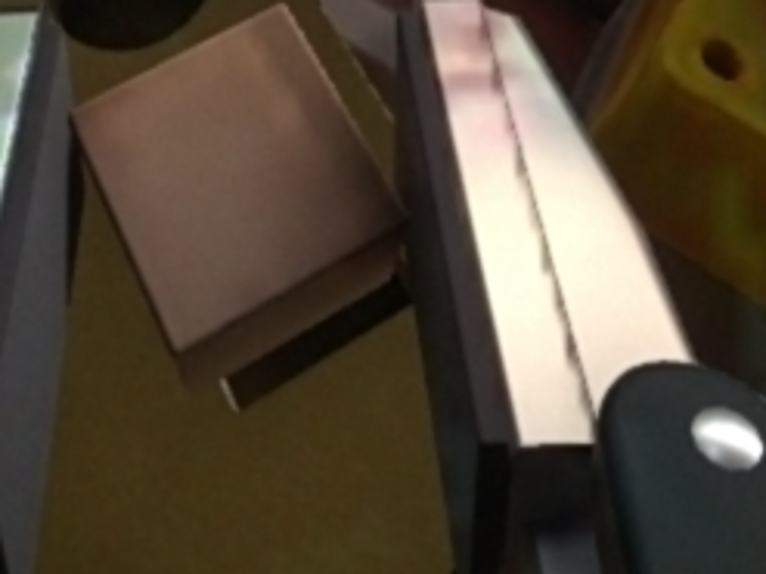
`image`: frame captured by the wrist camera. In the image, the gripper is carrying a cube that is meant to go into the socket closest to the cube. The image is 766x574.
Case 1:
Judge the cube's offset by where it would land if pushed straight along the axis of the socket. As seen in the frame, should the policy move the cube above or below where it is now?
Above
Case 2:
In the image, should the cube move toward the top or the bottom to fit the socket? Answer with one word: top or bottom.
top
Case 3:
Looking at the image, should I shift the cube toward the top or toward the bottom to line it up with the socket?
Shift it toward the top of the image.
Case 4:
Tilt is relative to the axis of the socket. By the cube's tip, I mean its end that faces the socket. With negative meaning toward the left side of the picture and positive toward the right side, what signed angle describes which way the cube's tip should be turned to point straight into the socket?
+4°
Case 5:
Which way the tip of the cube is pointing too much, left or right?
It points too much to the left.
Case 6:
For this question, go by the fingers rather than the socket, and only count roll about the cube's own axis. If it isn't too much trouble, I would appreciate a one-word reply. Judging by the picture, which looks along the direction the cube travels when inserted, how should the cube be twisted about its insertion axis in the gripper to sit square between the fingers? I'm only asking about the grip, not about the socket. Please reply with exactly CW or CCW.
CW
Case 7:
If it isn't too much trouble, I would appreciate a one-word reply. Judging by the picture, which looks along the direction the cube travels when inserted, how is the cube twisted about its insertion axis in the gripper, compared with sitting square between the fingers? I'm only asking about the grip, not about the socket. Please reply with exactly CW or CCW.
CCW
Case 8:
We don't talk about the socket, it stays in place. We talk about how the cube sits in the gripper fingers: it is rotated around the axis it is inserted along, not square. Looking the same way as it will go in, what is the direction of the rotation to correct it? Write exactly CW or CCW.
CW
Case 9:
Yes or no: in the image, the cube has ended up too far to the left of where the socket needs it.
Yes
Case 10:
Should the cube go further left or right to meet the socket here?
right
